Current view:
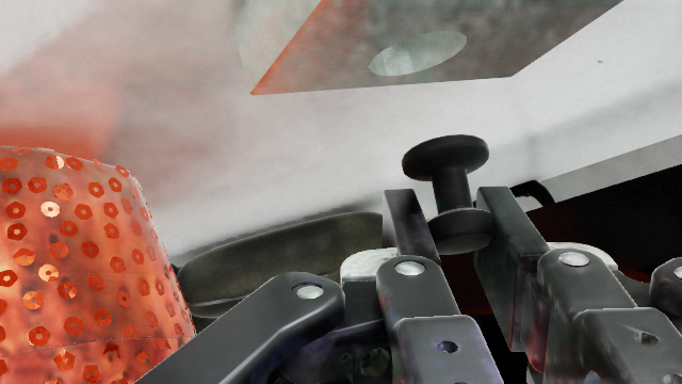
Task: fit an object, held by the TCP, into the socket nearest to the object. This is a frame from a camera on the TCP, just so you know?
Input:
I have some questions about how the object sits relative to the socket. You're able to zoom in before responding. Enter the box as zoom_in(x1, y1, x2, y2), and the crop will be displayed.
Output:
zoom_in(280, 0, 620, 340)
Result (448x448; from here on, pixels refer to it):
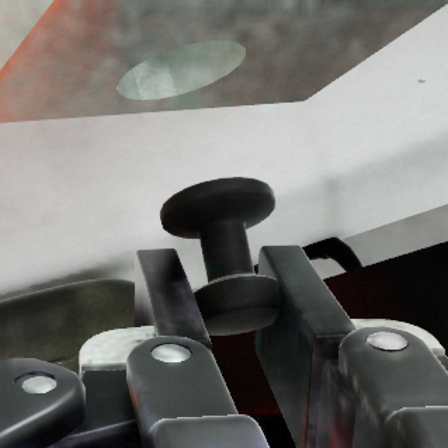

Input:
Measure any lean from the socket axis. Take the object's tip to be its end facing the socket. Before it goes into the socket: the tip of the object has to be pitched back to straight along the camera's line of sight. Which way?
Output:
Toward the lens

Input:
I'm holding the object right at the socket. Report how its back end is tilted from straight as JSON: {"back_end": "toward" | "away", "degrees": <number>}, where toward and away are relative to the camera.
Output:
{"back_end": "toward", "degrees": 11}

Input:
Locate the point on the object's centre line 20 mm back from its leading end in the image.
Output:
[237, 310]

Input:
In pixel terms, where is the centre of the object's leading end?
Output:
[215, 200]

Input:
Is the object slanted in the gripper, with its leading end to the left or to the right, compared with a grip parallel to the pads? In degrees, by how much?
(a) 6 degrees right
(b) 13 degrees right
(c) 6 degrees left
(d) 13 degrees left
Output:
c

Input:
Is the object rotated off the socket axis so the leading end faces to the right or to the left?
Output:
right

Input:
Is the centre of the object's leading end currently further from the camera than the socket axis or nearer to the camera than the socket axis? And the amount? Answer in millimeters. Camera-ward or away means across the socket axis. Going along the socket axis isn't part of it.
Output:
further, 0.3 mm

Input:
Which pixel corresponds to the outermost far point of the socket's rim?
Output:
[187, 92]

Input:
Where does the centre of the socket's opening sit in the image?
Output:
[181, 71]

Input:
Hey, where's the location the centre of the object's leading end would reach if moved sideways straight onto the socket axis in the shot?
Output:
[218, 199]

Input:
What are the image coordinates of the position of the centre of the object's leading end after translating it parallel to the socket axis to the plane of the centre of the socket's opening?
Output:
[179, 73]

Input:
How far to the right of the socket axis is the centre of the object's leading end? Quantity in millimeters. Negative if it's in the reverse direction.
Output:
-0.4

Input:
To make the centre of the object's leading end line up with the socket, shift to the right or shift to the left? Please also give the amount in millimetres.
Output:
right, 0.4 mm
